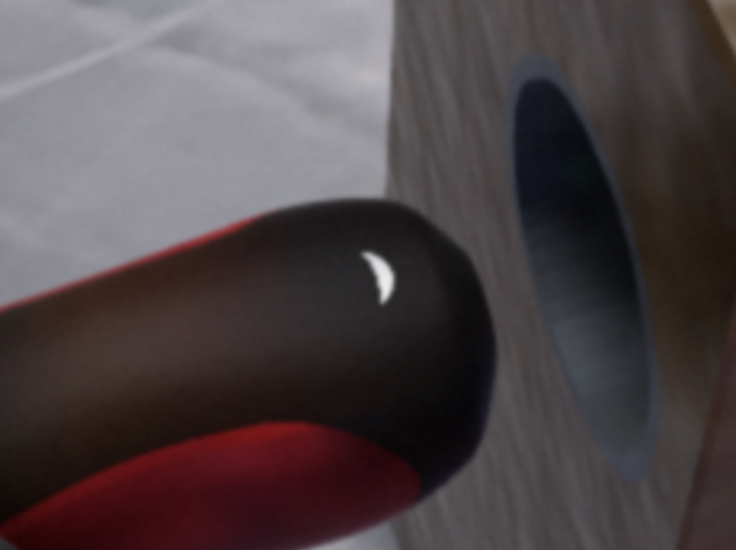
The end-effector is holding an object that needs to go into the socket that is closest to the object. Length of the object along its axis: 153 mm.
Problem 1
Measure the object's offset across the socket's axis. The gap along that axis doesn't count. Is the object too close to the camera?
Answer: No.

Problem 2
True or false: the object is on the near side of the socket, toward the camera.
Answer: False

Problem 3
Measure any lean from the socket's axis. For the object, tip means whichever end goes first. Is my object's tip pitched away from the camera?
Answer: No.

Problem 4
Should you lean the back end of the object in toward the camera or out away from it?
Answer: toward

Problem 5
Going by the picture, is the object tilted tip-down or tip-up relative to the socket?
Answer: tip-up

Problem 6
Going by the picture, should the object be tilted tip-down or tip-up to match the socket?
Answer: tip-down
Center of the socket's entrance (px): [578, 263]
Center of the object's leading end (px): [481, 307]
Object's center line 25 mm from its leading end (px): [69, 461]
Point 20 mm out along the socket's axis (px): [238, 369]
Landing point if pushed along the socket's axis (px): [542, 288]
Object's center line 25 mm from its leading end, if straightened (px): [63, 438]
